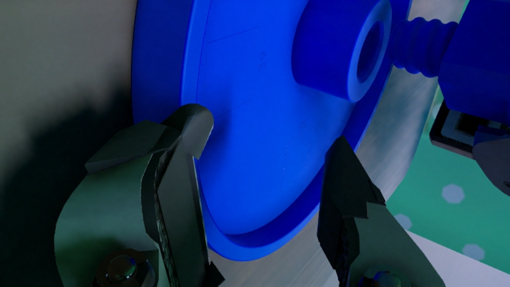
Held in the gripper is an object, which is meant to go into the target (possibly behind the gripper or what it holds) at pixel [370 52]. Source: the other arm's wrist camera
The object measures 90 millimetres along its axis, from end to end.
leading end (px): [396, 41]
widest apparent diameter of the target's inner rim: 64 px
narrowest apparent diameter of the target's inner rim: 18 px
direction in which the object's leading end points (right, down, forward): [-0.75, -0.31, 0.58]
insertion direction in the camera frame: [-0.83, -0.34, 0.45]
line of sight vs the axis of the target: 73°
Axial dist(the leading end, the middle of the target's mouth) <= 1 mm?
no
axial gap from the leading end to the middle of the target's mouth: 8 mm
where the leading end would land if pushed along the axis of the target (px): [378, 36]
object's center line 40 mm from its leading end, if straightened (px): [501, 67]
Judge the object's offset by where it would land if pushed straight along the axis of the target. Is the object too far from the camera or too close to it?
Too far from the camera, by 4 mm.
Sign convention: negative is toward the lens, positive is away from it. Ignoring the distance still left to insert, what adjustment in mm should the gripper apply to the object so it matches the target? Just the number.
-4
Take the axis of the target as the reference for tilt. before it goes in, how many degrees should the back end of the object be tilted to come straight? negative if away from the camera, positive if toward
-9°
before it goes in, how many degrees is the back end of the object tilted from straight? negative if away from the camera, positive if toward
+9°
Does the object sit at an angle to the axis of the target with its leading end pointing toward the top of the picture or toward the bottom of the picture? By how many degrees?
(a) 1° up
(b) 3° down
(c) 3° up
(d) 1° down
b
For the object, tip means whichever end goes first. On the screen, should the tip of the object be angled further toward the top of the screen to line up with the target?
Yes
